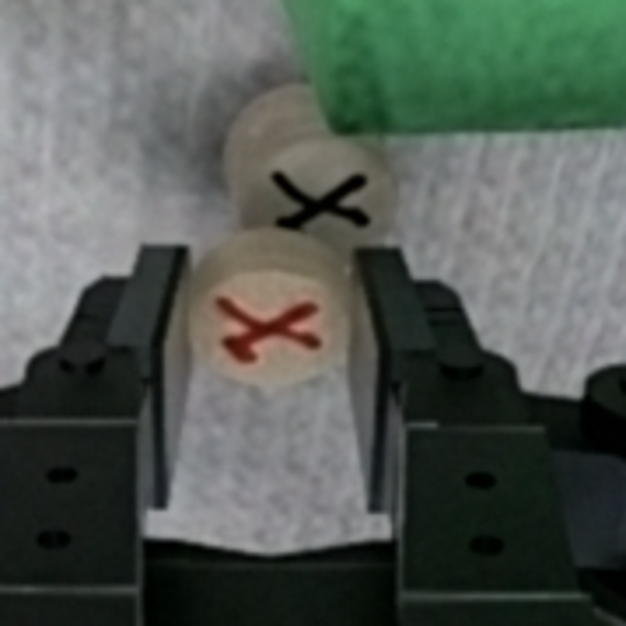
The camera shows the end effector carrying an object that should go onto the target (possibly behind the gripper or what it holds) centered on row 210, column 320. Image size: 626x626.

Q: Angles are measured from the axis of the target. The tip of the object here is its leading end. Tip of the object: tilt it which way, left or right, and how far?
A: 6° to the left
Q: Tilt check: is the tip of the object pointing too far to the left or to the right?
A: right
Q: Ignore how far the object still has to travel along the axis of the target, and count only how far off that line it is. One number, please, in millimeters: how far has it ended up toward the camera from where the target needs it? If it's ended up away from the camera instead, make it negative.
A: -9.1 mm
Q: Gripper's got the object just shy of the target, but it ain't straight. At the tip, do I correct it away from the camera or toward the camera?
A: Away
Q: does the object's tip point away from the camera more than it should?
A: no
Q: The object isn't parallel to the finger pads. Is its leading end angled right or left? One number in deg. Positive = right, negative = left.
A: 0
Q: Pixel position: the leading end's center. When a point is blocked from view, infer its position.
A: [270, 286]
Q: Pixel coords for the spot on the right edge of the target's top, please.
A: [399, 195]
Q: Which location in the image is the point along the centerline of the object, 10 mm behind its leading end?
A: [269, 332]
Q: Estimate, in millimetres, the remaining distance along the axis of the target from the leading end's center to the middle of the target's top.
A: 3.7 mm
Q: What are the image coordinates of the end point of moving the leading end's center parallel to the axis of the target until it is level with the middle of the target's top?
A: [268, 273]
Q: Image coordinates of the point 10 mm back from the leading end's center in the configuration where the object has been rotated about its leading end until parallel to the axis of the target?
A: [275, 324]
